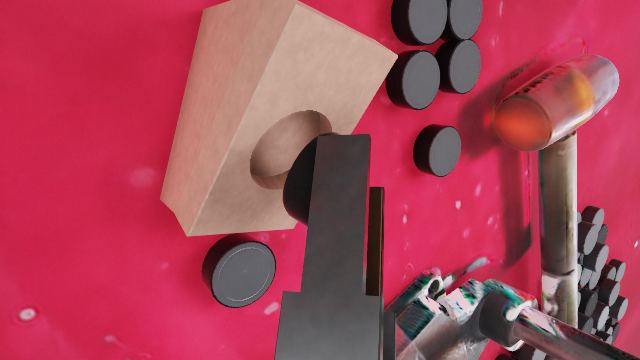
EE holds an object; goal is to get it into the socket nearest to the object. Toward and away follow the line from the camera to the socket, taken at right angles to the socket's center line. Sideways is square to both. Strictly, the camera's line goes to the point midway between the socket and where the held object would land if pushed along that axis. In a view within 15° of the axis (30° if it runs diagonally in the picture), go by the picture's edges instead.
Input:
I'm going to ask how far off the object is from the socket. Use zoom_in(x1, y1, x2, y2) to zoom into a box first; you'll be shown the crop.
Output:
zoom_in(190, 80, 380, 270)
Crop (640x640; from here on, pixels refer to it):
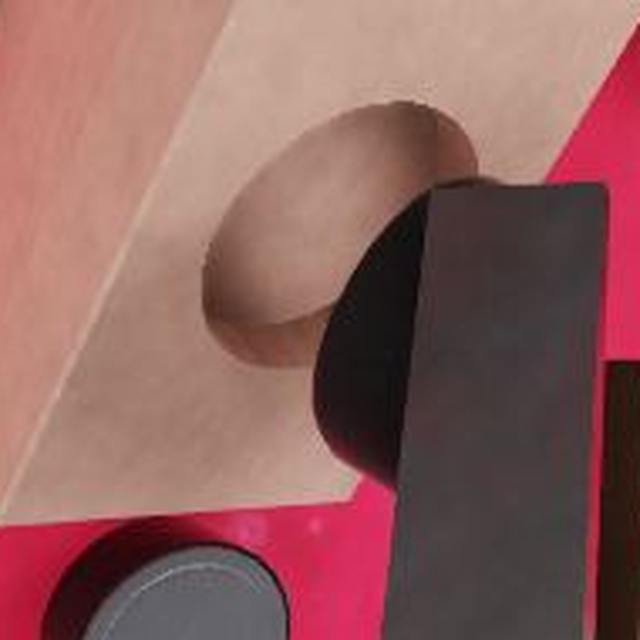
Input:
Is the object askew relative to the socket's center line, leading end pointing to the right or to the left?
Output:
left
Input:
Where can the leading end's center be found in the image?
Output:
(413, 316)
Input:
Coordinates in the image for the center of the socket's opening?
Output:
(347, 243)
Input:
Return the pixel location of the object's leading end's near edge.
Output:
(362, 250)
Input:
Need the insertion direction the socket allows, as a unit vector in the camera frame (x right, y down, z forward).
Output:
[-0.56, -0.62, 0.55]
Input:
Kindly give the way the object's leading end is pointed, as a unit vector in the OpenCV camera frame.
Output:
[-0.79, -0.45, 0.42]
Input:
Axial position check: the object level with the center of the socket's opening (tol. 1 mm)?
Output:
no
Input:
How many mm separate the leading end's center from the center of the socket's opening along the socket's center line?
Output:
13.8 mm
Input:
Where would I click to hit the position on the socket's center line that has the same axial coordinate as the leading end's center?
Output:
(413, 317)
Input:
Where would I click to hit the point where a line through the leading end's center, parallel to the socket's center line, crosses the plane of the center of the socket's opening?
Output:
(346, 242)
